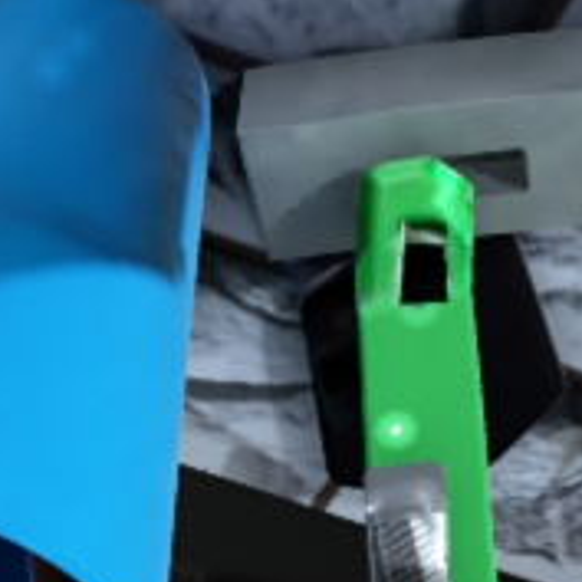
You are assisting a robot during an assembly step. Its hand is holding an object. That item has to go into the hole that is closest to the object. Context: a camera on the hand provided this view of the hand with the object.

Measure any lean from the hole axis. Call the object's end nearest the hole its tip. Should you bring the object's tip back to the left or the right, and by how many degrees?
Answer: The left, 2°

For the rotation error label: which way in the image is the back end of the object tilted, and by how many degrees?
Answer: Left, 2°

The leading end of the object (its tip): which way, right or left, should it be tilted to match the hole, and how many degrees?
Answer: Left, 2°

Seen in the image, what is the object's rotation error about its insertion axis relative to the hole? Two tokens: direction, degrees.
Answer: clockwise 6

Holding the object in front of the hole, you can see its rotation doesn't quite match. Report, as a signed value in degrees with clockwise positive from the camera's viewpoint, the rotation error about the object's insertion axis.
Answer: +6 degrees

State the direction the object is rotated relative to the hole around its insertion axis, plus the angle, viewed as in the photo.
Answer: clockwise, 6°

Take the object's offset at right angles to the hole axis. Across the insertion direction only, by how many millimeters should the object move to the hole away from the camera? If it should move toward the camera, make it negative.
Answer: +5.5 mm

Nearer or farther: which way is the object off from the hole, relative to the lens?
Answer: Nearer

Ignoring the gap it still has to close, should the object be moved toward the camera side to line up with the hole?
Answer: No

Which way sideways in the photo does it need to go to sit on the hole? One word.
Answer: right

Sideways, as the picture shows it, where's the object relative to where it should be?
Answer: Too far left

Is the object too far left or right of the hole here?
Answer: left

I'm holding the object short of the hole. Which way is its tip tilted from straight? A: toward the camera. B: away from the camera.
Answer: A

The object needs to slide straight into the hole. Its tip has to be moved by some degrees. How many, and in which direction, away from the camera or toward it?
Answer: 23 degrees, away from the camera.

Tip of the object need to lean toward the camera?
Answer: No
